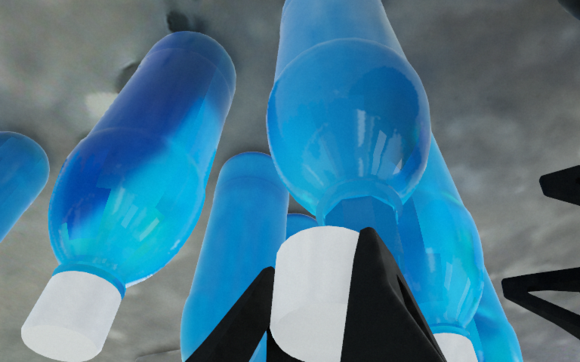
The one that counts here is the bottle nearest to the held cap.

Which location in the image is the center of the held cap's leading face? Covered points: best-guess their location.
(327, 262)
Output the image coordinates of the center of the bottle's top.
(366, 268)
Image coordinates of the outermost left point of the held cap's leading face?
(276, 266)
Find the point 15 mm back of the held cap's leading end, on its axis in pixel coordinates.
(328, 306)
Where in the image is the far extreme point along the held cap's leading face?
(331, 294)
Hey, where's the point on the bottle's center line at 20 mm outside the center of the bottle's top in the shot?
(374, 325)
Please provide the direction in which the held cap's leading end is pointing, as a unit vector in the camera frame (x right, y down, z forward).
[0.04, -0.62, 0.79]
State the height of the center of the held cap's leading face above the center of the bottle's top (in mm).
4.4
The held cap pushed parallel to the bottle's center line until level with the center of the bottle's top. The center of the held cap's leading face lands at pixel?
(326, 251)
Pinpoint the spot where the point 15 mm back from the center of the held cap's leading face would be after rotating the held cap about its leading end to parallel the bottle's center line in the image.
(329, 306)
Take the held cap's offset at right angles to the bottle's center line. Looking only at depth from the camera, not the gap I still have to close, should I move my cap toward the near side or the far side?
Toward the far side.
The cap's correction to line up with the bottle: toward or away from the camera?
Away
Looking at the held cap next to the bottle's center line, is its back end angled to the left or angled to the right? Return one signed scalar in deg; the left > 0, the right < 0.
1
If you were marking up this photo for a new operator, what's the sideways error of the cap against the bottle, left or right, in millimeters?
Left, 11.8 mm
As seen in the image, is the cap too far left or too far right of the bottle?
Too far left
